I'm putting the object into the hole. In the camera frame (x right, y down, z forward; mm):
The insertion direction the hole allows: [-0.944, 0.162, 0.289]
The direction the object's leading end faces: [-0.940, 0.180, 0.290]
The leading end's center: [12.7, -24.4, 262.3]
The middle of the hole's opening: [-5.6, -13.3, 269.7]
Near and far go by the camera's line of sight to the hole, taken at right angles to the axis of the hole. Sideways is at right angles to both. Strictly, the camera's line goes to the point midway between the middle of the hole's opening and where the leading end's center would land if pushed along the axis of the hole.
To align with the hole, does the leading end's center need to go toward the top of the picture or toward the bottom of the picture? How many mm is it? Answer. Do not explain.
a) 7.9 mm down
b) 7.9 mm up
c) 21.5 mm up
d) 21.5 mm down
a
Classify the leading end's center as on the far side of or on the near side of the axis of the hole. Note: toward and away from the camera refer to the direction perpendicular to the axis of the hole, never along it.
Near side
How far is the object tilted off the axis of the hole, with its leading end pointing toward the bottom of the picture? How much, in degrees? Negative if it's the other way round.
1
